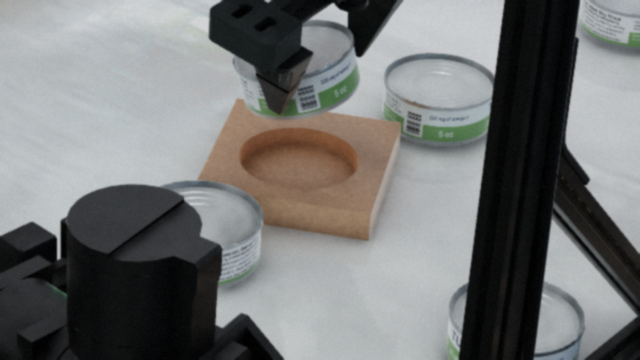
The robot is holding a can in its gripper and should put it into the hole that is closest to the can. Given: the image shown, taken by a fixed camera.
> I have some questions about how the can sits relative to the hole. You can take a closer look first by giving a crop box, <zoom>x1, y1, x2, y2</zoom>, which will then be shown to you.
<zoom>180, 30, 400, 250</zoom>
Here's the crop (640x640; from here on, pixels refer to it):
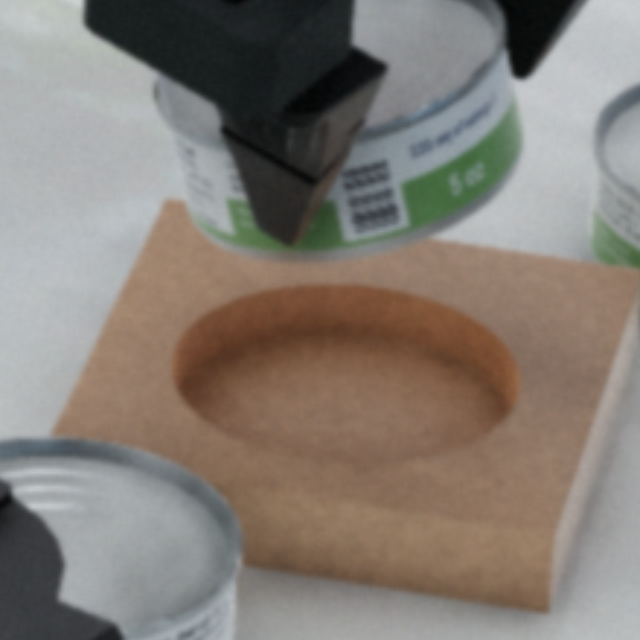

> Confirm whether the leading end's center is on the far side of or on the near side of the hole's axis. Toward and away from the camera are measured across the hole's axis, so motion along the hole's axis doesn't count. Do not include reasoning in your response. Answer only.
far side

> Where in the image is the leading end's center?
[358, 182]

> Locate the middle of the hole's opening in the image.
[345, 372]

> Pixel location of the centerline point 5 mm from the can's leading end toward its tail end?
[354, 164]

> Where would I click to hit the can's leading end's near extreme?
[353, 264]

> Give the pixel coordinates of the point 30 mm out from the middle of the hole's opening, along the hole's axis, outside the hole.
[352, 265]

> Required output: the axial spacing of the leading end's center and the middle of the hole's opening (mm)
43.9 mm

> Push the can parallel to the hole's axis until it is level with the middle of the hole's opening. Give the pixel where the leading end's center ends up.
[348, 338]

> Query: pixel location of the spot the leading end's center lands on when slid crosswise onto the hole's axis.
[355, 214]

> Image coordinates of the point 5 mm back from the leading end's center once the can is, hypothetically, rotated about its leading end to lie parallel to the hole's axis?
[359, 164]
